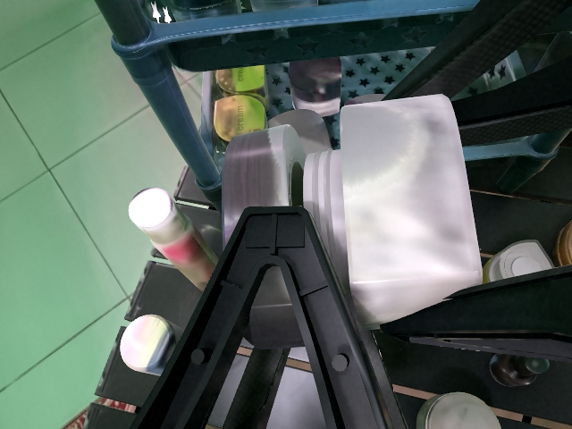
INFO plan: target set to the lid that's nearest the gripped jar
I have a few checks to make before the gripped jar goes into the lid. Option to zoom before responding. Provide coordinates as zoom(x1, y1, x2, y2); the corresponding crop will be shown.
zoom(180, 60, 490, 370)
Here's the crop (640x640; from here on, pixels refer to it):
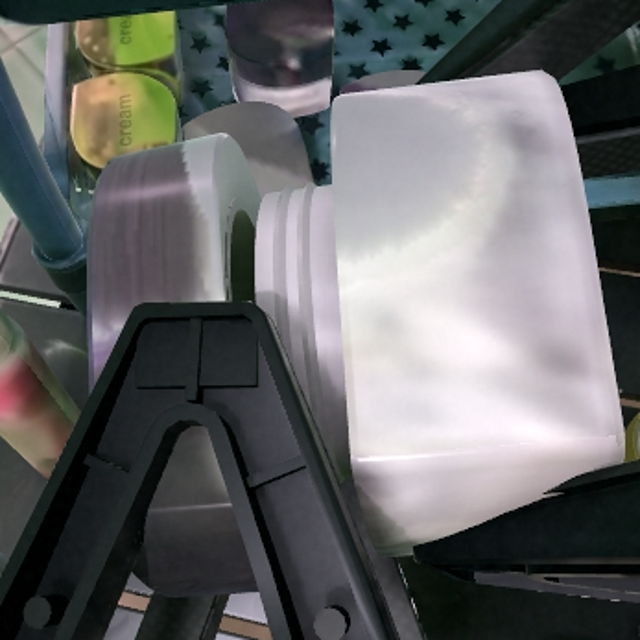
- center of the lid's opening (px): (266,360)
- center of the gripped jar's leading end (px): (285,335)
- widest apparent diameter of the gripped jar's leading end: 288 px
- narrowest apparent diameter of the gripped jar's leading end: 47 px
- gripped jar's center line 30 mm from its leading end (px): (538,311)
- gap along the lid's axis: 3 mm
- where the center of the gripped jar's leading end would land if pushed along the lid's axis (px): (265,338)
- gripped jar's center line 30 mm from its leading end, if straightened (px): (535,300)
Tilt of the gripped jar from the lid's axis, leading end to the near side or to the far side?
far side
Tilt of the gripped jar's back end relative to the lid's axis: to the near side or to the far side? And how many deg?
near side, 2.4°
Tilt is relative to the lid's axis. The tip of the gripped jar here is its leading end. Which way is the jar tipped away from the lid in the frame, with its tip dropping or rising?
rising
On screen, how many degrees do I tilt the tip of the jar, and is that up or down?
2.6°, down
